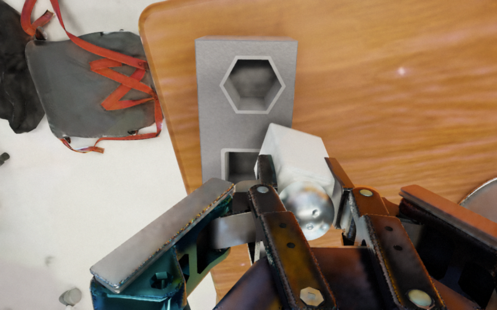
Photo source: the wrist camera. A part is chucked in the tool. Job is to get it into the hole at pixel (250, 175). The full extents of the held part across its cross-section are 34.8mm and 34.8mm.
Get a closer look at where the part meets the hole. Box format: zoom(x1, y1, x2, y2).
zoom(180, 60, 380, 260)
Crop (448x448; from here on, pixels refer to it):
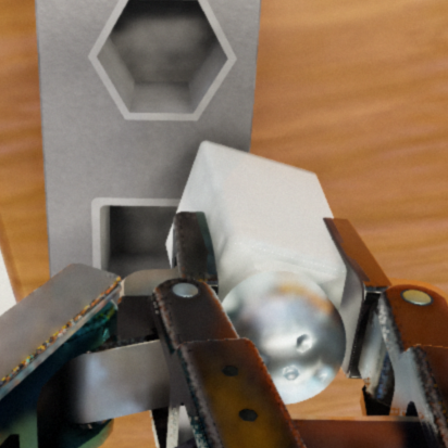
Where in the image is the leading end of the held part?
(239, 209)
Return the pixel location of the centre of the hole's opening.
(158, 259)
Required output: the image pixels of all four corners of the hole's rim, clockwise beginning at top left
(99, 205), (219, 207), (213, 310), (101, 308)
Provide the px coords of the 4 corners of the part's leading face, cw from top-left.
(201, 137), (317, 172), (273, 275), (164, 245)
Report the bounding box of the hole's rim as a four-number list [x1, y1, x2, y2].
[99, 205, 219, 310]
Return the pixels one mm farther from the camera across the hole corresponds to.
2.9
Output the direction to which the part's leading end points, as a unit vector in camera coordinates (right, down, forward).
[-0.01, -0.39, 0.92]
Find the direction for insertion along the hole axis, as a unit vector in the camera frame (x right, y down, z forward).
[0.01, -0.40, 0.92]
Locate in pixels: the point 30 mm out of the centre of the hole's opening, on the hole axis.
(157, 311)
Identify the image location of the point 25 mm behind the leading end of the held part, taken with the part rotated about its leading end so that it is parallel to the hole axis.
(249, 248)
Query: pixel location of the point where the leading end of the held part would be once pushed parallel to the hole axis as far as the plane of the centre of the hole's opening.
(238, 206)
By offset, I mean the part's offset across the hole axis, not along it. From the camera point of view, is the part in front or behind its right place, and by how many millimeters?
In front, 15 mm
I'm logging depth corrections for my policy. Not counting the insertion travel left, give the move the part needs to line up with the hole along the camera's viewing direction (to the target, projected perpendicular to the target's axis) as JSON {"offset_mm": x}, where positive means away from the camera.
{"offset_mm": 15}
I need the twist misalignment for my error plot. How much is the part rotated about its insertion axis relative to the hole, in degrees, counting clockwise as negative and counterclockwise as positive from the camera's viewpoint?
-16.3°
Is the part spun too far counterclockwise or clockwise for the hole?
Clockwise
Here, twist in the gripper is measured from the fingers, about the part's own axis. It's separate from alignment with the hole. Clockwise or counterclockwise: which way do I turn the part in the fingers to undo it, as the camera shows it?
counterclockwise
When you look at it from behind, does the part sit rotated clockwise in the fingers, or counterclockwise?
clockwise
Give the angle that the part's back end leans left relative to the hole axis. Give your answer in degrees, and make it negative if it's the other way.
-1.1
